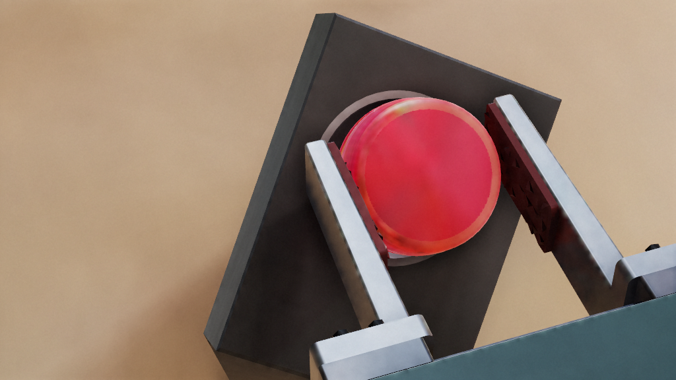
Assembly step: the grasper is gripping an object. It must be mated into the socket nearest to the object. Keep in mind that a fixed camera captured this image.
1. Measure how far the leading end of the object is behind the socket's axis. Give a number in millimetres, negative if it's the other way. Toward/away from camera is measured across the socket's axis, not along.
2.4

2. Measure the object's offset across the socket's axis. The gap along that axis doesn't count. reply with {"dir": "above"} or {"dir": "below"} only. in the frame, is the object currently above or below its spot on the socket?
{"dir": "above"}

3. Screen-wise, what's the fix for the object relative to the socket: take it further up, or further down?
Take it further down on the screen.

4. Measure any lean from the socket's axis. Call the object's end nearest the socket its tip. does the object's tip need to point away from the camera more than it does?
no

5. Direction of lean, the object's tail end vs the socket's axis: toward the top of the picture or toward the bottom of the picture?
Up

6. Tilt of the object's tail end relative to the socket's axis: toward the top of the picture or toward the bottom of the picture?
Up

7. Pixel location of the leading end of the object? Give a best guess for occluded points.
x=411, y=177

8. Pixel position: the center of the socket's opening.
x=396, y=178

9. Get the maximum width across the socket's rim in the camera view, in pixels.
161 px

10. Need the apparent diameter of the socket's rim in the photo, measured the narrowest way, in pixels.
153 px

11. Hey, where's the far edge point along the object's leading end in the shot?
x=482, y=201

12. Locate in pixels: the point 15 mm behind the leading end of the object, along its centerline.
x=426, y=175

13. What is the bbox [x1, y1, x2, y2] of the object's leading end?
[335, 99, 485, 255]

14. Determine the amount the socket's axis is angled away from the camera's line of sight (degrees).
17 degrees

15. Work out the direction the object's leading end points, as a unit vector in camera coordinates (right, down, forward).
[-0.21, 0.02, 0.98]

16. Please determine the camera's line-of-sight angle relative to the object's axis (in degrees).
15 degrees

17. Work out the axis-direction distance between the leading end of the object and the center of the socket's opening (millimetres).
3.6 mm

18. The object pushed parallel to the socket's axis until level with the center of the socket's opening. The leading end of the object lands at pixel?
x=407, y=175
